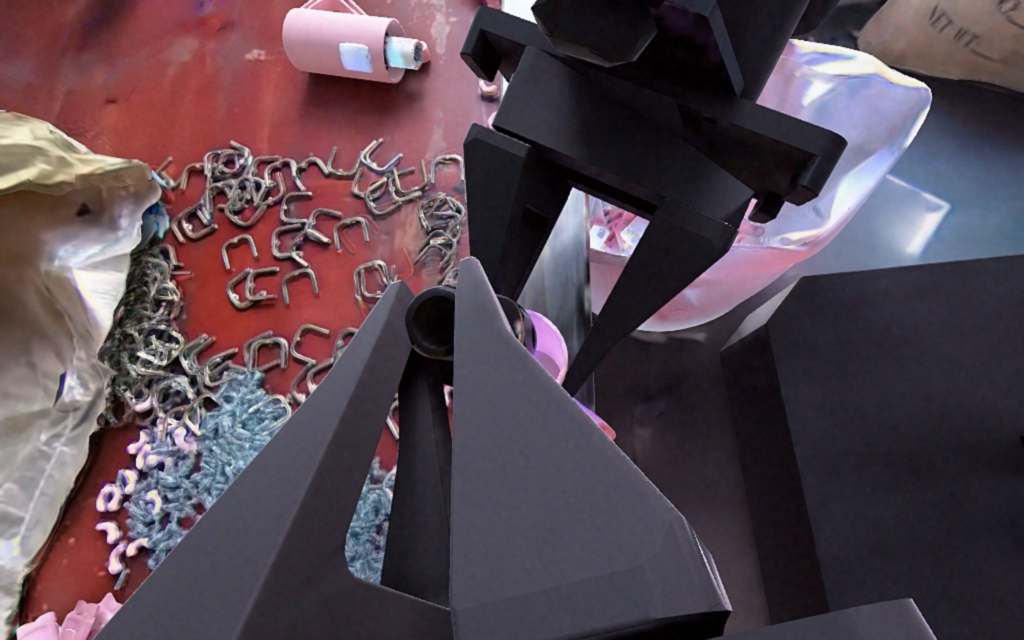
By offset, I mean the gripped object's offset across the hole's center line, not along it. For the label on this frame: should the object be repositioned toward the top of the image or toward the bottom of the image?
Bottom

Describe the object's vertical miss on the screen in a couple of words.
Too far up

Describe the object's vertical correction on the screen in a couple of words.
Move it down

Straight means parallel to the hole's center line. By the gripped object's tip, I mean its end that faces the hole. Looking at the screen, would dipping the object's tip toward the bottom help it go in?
Yes

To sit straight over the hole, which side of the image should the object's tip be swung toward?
Left

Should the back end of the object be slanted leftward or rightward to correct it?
It should be slanted rightward.

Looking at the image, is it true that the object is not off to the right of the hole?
Yes

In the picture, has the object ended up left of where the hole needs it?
Yes
